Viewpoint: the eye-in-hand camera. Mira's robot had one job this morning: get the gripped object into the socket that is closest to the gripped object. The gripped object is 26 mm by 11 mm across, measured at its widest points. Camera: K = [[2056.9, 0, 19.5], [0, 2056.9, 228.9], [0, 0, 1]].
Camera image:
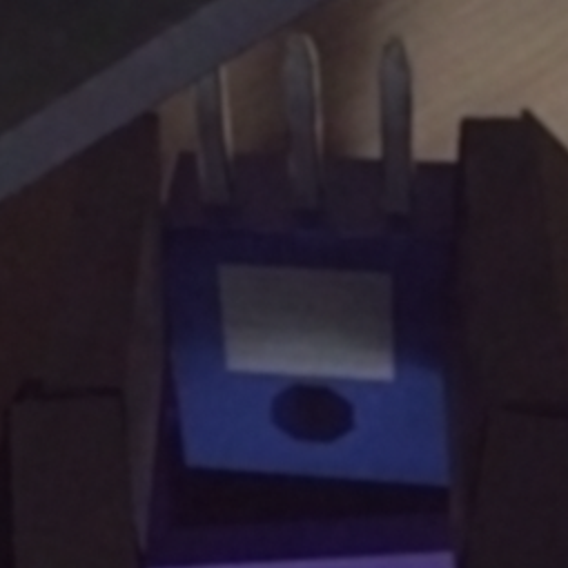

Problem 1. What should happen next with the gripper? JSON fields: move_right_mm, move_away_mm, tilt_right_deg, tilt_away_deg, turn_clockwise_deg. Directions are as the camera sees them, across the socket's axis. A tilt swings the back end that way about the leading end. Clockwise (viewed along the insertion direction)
{"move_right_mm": -0.2, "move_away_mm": -1.9, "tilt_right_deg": 1, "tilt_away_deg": -2, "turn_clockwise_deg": -11}
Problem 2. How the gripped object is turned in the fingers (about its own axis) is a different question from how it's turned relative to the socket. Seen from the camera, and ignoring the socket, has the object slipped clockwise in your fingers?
Yes
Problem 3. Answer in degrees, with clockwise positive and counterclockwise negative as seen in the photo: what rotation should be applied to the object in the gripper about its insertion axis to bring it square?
-6°
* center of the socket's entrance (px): (321, 457)
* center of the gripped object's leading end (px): (321, 436)
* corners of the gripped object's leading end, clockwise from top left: (201, 388), (458, 405), (450, 487), (184, 467)
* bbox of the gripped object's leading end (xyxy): [184, 388, 458, 487]
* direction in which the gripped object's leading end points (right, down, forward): [0.13, 0.75, 0.65]
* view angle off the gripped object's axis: 43°
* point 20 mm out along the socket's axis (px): (315, 316)
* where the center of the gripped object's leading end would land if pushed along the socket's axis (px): (322, 442)
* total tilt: 2°
